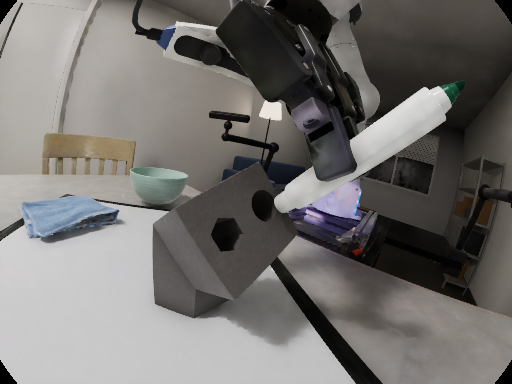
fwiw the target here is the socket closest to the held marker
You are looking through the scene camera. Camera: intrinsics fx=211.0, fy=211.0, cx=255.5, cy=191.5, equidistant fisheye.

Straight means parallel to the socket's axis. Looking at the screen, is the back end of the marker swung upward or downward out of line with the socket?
upward
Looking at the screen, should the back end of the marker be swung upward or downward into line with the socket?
downward
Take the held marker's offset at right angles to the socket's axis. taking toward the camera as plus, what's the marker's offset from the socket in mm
-11 mm
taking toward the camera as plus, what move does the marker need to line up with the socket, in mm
+11 mm
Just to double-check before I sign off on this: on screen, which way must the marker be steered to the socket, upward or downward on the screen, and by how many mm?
Upward, 3 mm
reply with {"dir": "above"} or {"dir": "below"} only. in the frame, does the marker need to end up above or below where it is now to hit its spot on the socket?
{"dir": "above"}
